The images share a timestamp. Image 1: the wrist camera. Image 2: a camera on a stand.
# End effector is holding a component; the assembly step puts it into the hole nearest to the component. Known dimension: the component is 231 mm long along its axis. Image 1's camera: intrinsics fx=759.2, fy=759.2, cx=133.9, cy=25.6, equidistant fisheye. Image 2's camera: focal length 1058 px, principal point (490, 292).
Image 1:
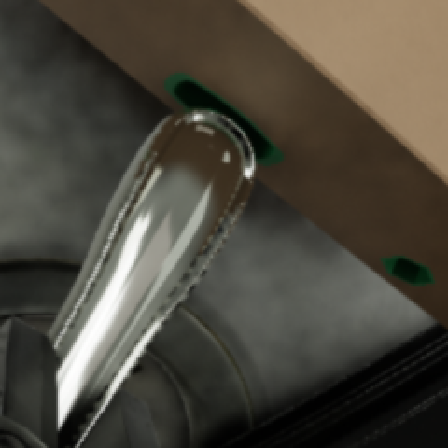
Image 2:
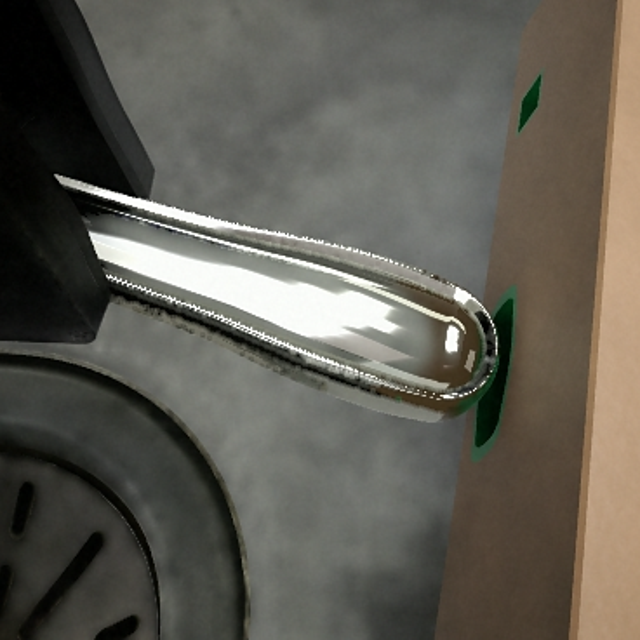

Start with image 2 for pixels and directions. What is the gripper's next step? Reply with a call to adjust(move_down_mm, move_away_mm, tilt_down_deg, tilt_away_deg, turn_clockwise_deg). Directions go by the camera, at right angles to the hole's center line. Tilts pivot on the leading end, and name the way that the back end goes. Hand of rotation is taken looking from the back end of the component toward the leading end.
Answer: adjust(0.3, 0.6, 1, 3, 0)
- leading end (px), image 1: (224, 122)
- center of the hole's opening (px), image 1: (224, 121)
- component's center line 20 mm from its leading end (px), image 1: (173, 212)
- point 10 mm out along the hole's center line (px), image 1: (197, 164)
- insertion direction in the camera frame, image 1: [0.52, -0.69, 0.51]
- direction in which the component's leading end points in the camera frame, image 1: [0.48, -0.68, 0.55]
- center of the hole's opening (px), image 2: (494, 370)
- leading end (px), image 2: (492, 368)
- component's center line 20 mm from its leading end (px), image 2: (355, 323)
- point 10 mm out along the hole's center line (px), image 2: (426, 349)
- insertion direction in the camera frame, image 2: [0.91, 0.31, 0.27]
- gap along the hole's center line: 1 mm
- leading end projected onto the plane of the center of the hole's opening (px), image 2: (496, 369)
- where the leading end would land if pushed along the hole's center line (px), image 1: (225, 120)
